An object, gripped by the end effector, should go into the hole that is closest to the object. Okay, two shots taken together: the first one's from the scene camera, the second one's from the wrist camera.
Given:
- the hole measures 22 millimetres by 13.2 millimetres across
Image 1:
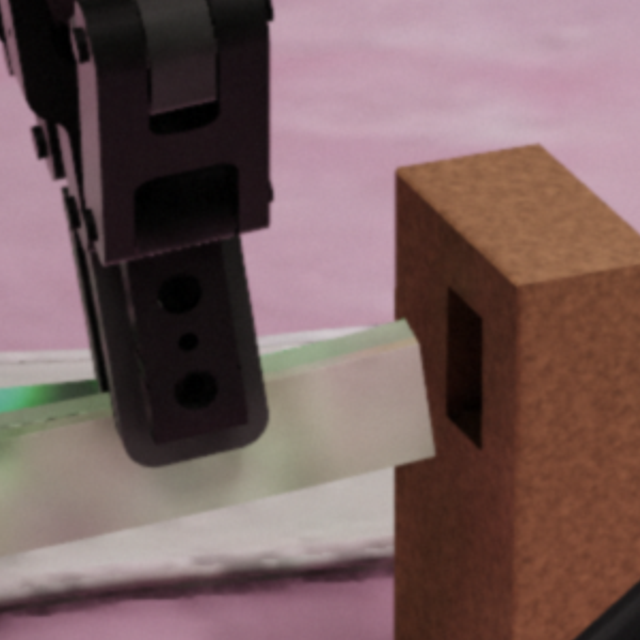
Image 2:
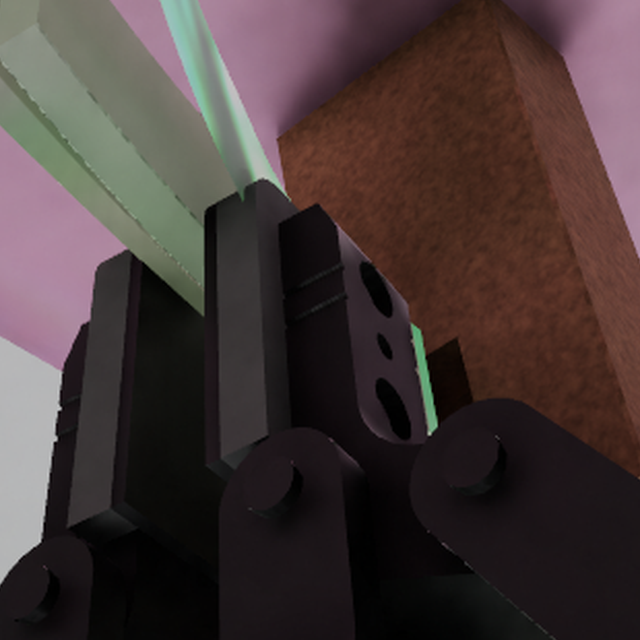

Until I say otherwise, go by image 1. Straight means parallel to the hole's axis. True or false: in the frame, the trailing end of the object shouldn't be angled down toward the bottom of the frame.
True
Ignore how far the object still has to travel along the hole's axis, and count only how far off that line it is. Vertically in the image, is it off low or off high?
Low
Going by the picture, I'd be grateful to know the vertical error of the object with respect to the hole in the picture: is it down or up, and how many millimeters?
Down, 1.7 mm
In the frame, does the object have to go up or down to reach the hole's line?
It has to go up in the frame.
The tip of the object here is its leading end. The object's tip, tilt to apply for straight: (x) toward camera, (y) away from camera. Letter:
y
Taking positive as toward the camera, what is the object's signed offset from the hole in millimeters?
-0.6 mm
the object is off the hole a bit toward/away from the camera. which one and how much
away, 0.6 mm
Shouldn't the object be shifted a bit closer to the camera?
Yes
